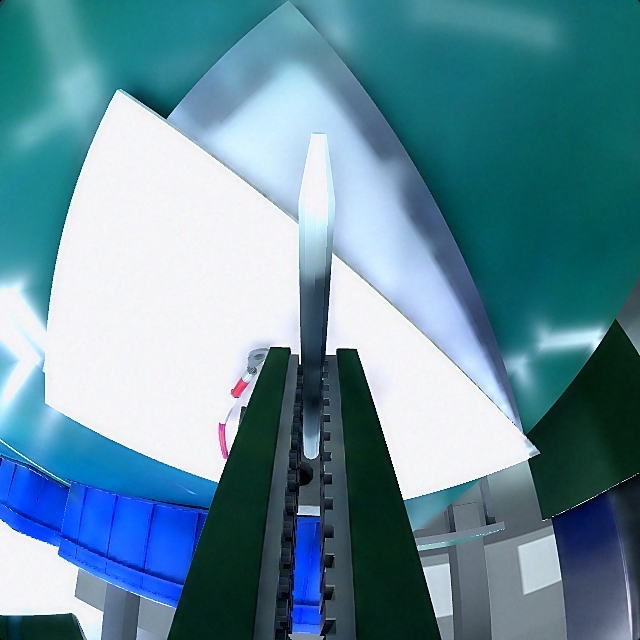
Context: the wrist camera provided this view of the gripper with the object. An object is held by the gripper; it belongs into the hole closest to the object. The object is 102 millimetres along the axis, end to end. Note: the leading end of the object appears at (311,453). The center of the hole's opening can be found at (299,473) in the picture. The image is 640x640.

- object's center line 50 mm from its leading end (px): (312,375)
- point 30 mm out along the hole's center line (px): (308,446)
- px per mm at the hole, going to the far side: 2.3
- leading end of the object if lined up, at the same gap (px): (303,461)
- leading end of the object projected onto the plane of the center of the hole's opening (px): (306,465)
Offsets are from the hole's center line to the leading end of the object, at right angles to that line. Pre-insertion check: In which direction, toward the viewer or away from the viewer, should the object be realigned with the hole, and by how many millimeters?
Toward the viewer, 4.2 mm
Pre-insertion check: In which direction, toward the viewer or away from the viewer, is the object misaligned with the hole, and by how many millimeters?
Away from the viewer, 4.2 mm
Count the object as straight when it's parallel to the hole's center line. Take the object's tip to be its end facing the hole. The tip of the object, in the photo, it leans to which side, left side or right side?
right
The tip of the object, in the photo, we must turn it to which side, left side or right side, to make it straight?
left
